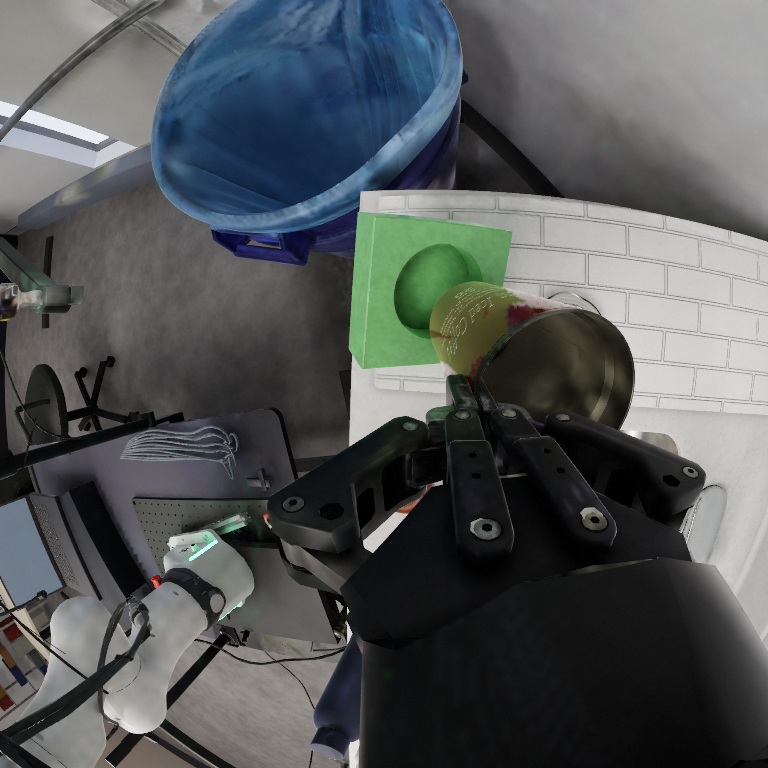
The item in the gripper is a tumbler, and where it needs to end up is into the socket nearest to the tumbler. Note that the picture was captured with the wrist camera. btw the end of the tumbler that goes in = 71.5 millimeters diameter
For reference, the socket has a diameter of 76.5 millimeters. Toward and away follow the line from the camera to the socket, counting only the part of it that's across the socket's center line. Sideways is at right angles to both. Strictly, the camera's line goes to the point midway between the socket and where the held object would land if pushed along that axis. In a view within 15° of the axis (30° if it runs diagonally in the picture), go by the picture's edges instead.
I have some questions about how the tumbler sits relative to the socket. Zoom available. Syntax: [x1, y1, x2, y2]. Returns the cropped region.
[290, 130, 660, 500]
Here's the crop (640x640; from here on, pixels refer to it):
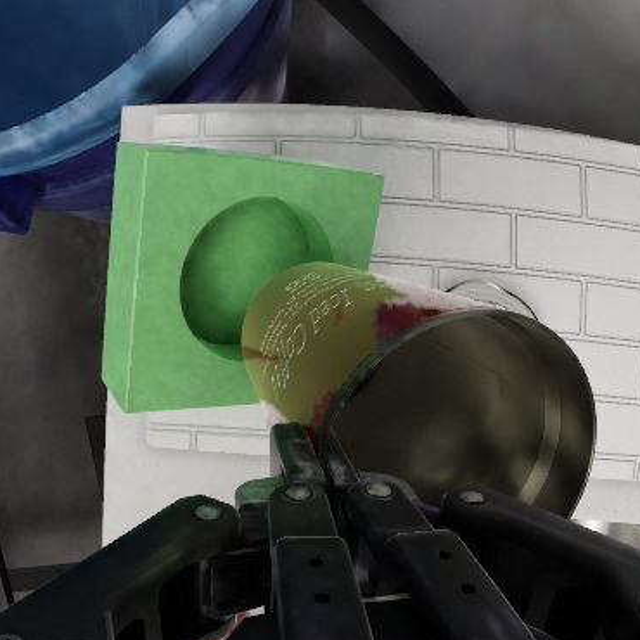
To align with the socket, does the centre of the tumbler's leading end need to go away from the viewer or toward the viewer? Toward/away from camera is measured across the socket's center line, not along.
toward
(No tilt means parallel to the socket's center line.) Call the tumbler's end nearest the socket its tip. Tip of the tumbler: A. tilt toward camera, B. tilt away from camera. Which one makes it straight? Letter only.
A
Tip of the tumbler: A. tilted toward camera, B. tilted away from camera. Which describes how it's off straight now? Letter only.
B
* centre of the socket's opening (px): (260, 281)
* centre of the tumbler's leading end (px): (315, 337)
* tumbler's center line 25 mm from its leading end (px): (333, 352)
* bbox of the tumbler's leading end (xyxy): [241, 261, 386, 409]
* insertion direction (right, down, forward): [-0.33, -0.48, 0.81]
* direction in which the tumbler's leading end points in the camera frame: [-0.07, -0.39, 0.92]
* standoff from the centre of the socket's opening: 15.7 mm
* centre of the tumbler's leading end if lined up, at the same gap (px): (277, 292)
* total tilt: 17°
